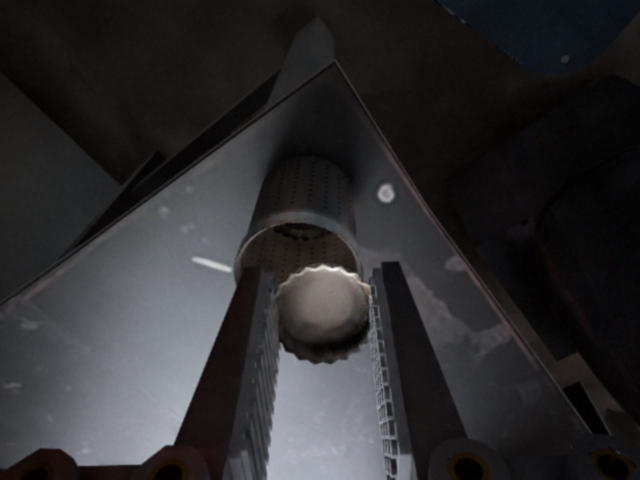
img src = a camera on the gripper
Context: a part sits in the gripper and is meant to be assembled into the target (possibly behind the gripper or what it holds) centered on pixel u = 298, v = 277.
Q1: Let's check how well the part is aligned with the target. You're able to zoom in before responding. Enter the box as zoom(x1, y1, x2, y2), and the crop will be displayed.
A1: zoom(180, 130, 480, 430)
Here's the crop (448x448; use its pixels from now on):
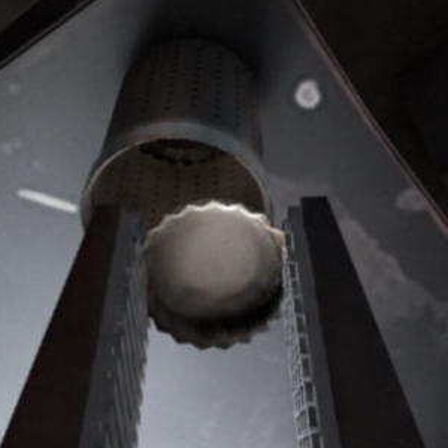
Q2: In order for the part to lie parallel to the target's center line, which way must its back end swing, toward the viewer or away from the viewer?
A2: away
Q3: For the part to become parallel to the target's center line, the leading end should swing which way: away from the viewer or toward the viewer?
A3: toward
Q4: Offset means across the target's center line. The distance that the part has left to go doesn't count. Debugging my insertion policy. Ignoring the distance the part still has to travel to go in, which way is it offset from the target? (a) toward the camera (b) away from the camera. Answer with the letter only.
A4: a
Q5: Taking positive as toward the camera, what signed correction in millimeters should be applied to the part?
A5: -2 mm
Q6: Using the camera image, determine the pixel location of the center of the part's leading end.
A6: (214, 261)
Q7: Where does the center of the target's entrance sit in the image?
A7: (176, 220)
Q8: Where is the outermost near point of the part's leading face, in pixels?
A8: (220, 196)
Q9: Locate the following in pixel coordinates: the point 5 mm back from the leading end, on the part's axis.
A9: (214, 275)
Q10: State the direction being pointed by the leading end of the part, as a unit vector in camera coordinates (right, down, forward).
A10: [0.02, -0.38, 0.93]
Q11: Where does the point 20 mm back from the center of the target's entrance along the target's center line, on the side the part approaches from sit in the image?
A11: (169, 286)
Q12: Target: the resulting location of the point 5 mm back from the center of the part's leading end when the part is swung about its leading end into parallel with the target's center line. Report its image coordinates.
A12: (214, 279)
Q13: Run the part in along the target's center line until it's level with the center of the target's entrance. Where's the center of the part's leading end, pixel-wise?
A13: (216, 215)
